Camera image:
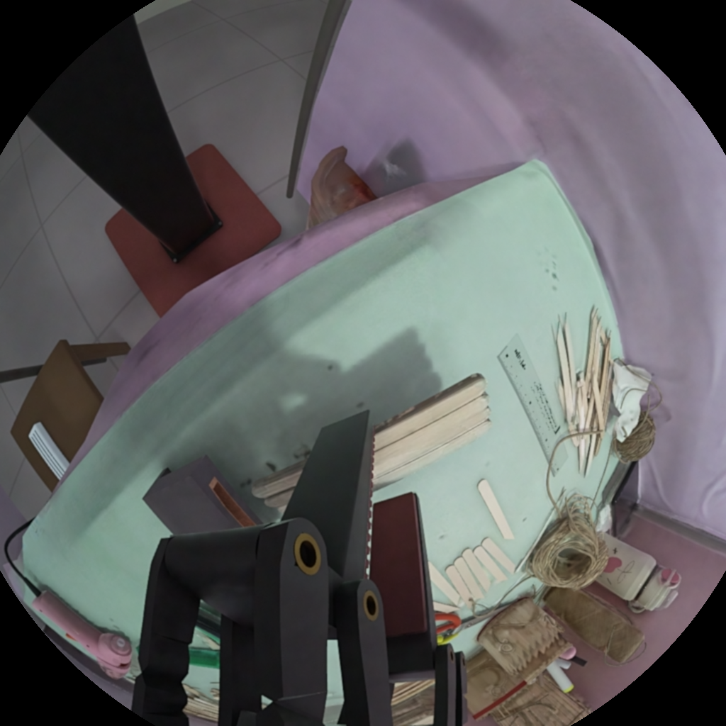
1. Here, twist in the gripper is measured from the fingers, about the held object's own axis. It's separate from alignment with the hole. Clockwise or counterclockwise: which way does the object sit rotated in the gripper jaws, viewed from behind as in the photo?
Counterclockwise

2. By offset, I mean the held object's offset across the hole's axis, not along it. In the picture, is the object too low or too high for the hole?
It's too high in the picture.

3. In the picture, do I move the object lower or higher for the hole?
Move it lower in the picture.

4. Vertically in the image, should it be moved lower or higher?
Lower

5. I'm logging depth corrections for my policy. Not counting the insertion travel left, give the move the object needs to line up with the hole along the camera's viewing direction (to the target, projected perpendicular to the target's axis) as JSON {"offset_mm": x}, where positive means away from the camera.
{"offset_mm": -12.8}

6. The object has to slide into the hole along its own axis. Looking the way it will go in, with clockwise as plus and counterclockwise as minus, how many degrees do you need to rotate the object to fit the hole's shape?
+24°
